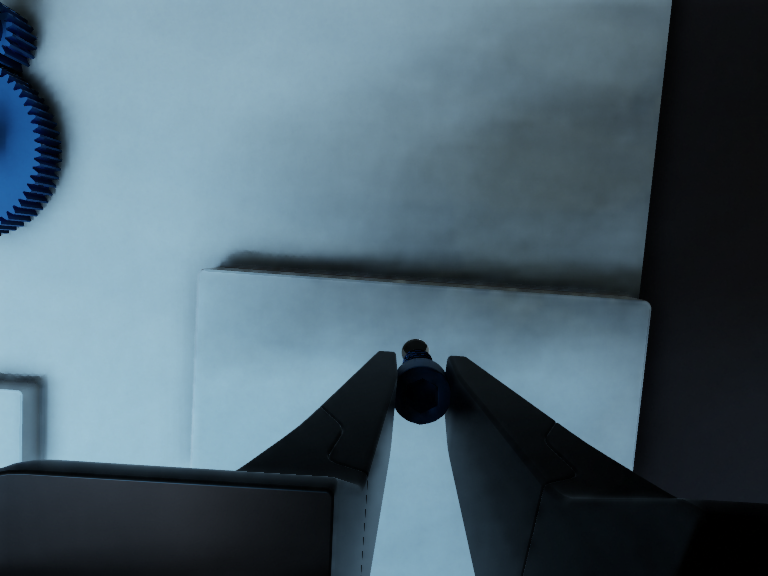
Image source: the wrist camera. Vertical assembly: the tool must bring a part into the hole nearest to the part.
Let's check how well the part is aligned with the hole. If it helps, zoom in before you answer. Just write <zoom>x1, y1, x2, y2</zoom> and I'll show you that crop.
<zoom>370, 310, 480, 420</zoom>
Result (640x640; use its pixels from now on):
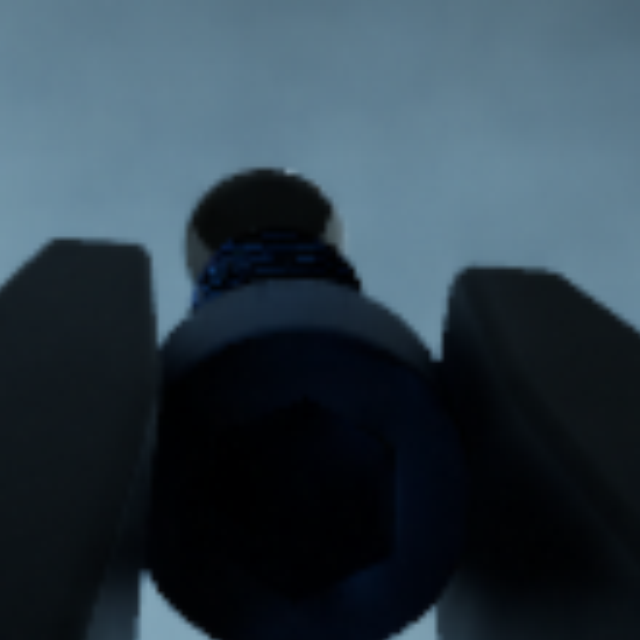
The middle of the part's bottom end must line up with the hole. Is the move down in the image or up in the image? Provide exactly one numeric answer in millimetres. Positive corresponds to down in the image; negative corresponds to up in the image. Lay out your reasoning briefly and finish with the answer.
Leading end at (277, 310), hole at (265, 248)
Gap along the axis ≈ 26.1 mm
Pushed straight in, it lands at (263, 203)
Its miss has a component of 44.4 px up in the image
Scale that way ≈ 17.34 px/mm
Offset = 44.4 / 17.34 = 2.6 mm
Answer: 2.6
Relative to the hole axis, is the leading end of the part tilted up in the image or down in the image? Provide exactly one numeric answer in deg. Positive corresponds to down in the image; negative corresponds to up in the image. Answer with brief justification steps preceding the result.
Leading end at (277, 310)
20 mm back along its center line: (292, 434)
If it were straight, that would be at (292, 428)
The difference has a component of 5.9 px down in the image
At about 24.6 px/mm, that's 5.9 / 24.6 = 0.2 mm
Its tail end leans asin(0.2 / 20) = 1° that way, so its leading end points up in the image
Answer: -1
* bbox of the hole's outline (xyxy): [186, 170, 345, 326]
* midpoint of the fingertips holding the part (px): (257, 375)
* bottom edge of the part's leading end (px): (277, 397)
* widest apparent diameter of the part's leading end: 177 px
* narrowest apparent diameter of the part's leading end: 171 px
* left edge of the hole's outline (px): (186, 247)
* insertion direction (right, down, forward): [0.04, -0.07, 1.00]
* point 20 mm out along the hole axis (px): (276, 333)
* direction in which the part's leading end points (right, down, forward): [0.04, -0.08, 1.00]
